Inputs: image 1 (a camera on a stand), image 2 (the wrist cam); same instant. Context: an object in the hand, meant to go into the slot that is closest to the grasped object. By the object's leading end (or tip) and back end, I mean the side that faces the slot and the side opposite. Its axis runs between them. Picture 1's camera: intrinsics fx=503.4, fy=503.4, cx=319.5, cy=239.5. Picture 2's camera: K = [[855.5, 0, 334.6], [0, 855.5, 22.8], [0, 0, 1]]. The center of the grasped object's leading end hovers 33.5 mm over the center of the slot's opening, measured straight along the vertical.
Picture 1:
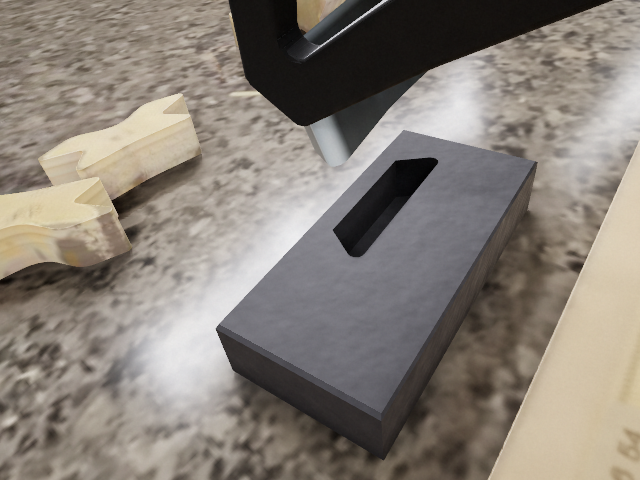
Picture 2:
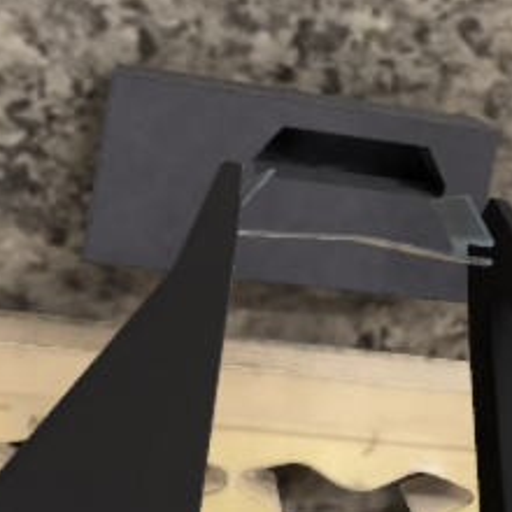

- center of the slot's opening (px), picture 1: (384, 198)
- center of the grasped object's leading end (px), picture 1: (376, 106)
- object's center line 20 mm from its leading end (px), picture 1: (345, 17)
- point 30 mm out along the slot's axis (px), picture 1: (381, 101)
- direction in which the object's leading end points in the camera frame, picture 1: [0.38, 0.75, 0.53]
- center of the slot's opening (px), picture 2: (352, 161)
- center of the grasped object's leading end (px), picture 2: (343, 216)
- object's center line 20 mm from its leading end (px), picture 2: (365, 216)
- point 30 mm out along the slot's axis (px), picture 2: (382, 199)
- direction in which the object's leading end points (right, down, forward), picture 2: [-0.18, 0.22, 0.96]
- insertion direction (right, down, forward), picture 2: [-0.18, -0.09, 0.98]
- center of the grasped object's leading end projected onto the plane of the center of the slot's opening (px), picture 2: (316, 171)
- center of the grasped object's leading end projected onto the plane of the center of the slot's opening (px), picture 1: (381, 219)
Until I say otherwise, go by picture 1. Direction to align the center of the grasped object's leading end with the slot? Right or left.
right
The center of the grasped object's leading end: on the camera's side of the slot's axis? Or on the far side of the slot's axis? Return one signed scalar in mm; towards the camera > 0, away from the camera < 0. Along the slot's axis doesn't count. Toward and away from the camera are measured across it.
8.7
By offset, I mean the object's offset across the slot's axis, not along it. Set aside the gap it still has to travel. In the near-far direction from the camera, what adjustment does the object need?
Move it farther from the camera.
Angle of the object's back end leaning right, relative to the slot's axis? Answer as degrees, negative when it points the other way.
-16.5
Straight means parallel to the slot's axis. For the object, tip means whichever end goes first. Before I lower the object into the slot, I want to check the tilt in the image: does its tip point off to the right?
Yes
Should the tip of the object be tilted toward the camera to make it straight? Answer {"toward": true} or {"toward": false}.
{"toward": false}
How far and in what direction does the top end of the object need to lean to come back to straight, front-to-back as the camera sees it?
6.6° toward the camera
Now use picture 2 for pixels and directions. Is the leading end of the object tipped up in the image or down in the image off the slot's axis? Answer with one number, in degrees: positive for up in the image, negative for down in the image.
-17.7
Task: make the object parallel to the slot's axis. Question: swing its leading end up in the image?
yes
